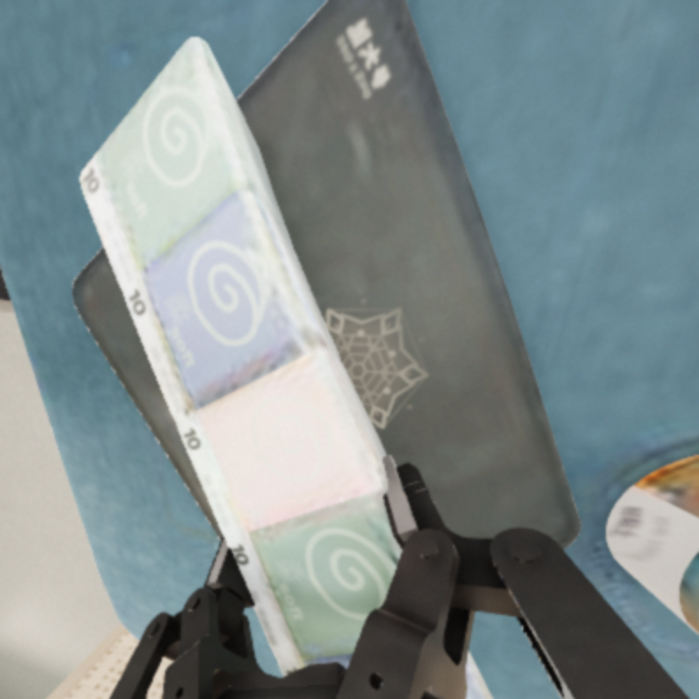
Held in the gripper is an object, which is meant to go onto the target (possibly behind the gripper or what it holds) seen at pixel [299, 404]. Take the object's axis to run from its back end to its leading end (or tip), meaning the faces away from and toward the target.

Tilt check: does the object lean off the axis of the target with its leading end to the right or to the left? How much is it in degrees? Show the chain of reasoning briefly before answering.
Leading end at (305, 436)
30 mm back along its center line: (282, 443)
If it were straight, that would be at (287, 456)
The difference has a component of 6.2 px to the left
At about 2.23 px/mm, that's 6.2 / 2.23 = 2.8 mm
Its back end leans asin(2.8 / 30) = 5° that way, so its leading end points to the right
=> 5° right
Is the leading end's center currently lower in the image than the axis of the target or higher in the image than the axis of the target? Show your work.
Leading end at (305, 436), target at (299, 404)
Gap along the axis ≈ 28.3 mm
Pushed straight on, it lands at (316, 424)
Its miss has a component of 18.8 px toward the bottom of the picture
Scale that way ≈ 1.58 px/mm
Offset = 18.8 / 1.58 = 11.9 mm
=> Lower
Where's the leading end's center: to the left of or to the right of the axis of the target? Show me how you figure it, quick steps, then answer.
Leading end at (305, 436), target at (299, 404)
Gap along the axis ≈ 28.3 mm
Pushed straight on, it lands at (316, 424)
Its miss has a component of 17.5 px to the right
Scale that way ≈ 1.56 px/mm
Offset = 17.5 / 1.56 = 11.2 mm
=> Right
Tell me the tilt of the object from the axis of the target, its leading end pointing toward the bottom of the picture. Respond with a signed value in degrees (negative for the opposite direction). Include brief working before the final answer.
Leading end at (305, 436)
30 mm back along its center line: (282, 443)
If it were straight, that would be at (287, 456)
The difference has a component of 11.2 px toward the top of the picture
At about 2.21 px/mm, that's 11.2 / 2.21 = 5.1 mm
Its back end leans asin(5.1 / 30) = 10° that way, so its leading end points toward the bottom of the picture
=> 10
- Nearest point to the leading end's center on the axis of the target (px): (284, 413)
